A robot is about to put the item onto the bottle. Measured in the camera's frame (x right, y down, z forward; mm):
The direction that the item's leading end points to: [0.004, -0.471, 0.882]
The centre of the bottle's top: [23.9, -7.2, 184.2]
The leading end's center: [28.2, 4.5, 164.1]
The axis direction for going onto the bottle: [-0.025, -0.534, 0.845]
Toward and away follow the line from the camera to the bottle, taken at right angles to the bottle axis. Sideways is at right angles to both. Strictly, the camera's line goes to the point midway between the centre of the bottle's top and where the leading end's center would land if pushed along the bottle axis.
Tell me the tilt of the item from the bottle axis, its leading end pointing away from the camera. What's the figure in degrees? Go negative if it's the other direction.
+5
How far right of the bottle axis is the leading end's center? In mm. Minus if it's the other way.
+3.8
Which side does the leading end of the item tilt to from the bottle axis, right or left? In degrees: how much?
0 degrees
